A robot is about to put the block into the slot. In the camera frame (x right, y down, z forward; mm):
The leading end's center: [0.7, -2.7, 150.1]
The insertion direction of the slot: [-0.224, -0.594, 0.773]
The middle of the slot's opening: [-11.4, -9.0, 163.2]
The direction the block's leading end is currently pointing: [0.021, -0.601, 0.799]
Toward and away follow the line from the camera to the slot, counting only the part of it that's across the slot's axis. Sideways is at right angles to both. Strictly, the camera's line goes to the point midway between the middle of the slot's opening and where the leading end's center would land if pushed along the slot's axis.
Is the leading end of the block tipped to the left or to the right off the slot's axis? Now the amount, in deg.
13.6° right
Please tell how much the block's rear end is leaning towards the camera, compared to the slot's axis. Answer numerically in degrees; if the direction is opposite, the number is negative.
4.2
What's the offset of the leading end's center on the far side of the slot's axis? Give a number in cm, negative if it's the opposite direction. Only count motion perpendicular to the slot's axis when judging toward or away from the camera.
-0.07
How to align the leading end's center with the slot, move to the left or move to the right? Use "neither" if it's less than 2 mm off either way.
left
